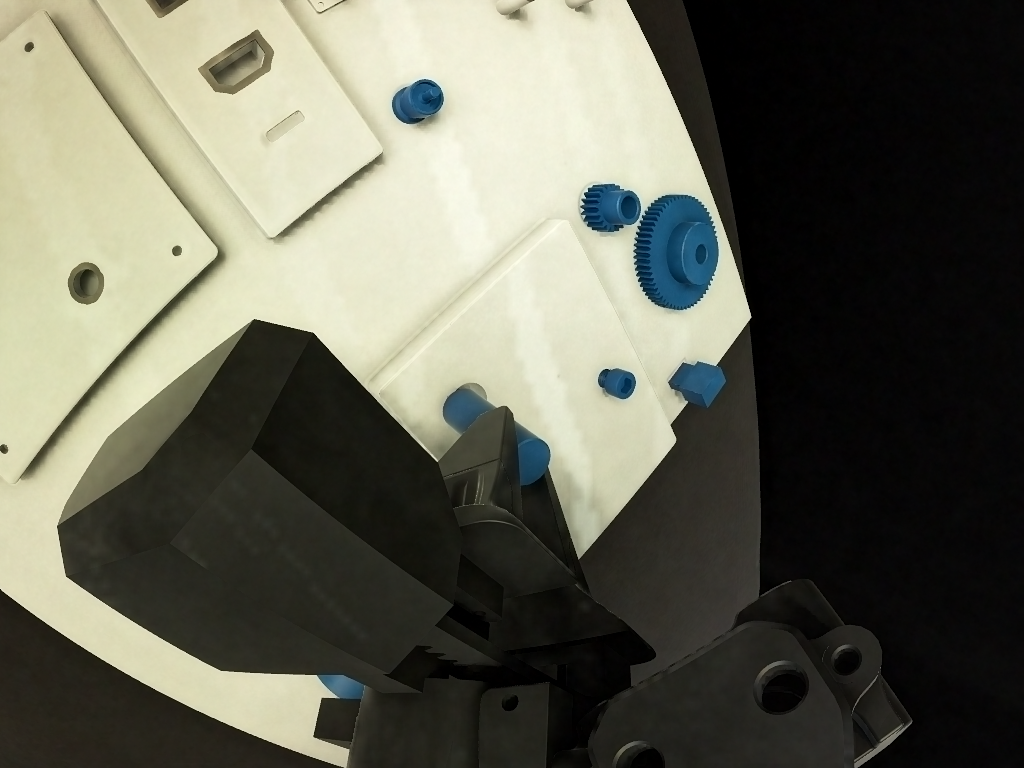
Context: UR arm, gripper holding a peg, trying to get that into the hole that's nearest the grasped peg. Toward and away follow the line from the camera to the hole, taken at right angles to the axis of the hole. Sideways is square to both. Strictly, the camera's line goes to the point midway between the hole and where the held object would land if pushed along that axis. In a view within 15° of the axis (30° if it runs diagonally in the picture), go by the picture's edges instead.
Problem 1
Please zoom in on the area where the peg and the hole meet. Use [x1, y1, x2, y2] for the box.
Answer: [410, 340, 580, 510]
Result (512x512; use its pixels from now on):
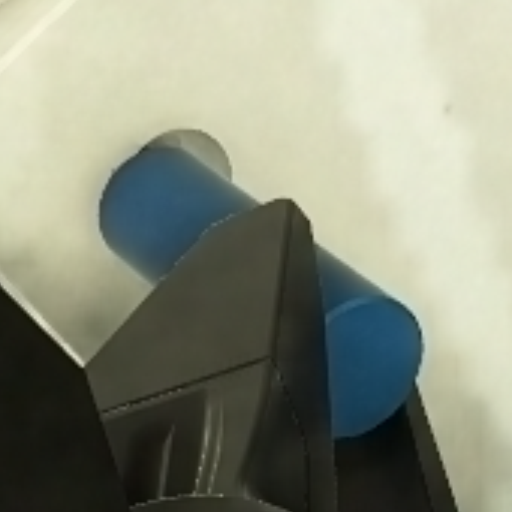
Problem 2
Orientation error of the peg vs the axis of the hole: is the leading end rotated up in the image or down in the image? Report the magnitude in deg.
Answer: 4.8° up
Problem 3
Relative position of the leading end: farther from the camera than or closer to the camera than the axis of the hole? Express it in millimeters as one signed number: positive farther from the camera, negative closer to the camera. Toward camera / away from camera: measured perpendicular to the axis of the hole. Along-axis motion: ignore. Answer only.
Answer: -5.1
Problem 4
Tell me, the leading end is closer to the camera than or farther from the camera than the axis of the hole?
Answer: closer
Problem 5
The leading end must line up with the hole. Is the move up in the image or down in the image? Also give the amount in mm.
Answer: 2.9 mm up
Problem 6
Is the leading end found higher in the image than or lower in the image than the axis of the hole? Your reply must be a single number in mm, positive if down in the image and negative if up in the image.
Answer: +2.9
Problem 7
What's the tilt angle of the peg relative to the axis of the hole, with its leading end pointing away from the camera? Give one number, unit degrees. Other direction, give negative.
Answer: +1.3
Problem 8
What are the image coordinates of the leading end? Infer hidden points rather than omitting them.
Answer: (155, 205)
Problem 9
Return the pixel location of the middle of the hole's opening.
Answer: (178, 192)
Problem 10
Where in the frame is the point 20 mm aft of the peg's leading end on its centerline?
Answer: (227, 264)
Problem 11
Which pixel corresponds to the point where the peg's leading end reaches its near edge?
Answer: (107, 178)
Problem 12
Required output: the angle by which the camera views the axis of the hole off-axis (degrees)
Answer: 34.1
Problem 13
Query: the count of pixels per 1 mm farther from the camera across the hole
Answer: 6.4
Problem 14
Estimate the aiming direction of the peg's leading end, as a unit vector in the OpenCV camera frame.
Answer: [-0.50, -0.30, 0.81]
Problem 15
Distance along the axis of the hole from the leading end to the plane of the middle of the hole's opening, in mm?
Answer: 4.5 mm
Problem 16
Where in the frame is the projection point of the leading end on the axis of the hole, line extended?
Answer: (195, 201)
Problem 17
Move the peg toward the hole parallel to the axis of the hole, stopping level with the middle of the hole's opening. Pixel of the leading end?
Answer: (138, 195)
